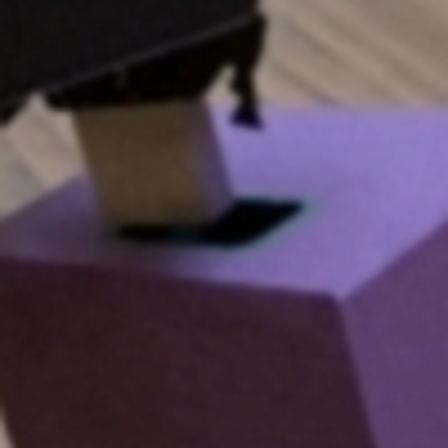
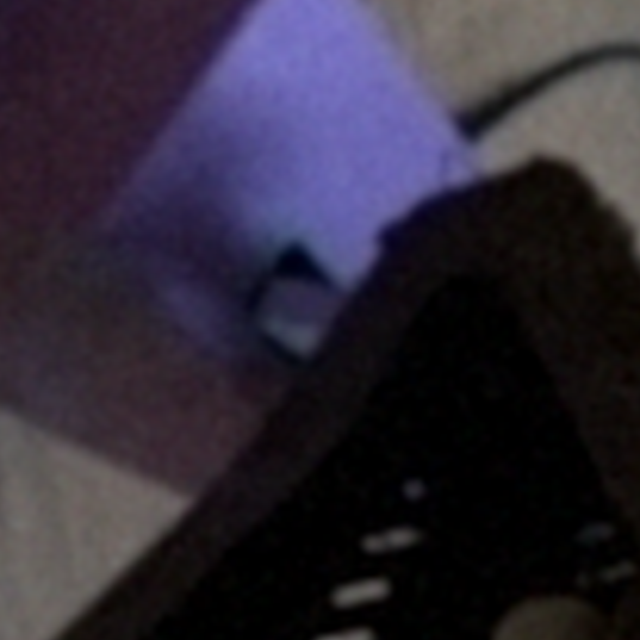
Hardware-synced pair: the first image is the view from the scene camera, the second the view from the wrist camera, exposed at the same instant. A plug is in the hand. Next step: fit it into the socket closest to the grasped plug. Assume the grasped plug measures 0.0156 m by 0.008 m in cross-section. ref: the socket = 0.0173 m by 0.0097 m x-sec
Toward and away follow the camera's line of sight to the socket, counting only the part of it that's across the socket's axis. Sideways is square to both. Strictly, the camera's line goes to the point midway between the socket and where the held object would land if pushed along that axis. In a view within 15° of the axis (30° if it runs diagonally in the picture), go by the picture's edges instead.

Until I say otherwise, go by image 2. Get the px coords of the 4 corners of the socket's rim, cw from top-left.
(292, 230), (387, 340), (341, 420), (241, 311)
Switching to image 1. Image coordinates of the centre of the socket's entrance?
(208, 220)
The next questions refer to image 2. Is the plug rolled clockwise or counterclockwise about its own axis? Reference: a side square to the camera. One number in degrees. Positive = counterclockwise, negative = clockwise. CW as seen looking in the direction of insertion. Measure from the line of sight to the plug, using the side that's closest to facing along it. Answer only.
-21
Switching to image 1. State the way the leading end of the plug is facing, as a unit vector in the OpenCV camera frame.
[0.25, 0.91, 0.34]
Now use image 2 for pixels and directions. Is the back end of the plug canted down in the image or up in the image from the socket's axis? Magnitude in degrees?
0 degrees
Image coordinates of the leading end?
(303, 327)
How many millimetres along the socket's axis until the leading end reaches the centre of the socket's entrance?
1 mm
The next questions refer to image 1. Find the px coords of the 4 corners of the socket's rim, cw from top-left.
(105, 237), (176, 193), (315, 202), (244, 250)
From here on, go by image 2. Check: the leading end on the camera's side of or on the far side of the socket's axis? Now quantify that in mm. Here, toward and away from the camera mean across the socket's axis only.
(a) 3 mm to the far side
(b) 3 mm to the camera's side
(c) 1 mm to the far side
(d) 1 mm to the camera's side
b
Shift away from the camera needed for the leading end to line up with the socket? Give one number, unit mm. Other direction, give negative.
3
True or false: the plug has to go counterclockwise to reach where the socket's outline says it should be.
False.
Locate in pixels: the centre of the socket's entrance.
(317, 327)
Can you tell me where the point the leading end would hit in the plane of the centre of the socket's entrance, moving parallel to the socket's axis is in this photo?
(292, 326)
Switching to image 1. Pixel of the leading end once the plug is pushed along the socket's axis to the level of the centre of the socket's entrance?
(173, 227)
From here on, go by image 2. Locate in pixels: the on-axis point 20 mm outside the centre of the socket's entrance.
(482, 349)
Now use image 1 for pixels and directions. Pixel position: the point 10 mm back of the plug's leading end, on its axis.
(138, 108)
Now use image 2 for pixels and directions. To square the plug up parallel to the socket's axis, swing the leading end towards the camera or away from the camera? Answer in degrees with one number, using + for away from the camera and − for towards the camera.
0
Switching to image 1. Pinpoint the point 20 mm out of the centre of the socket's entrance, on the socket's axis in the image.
(146, 5)
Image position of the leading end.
(169, 213)
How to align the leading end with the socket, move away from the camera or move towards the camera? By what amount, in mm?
Towards, 1 mm
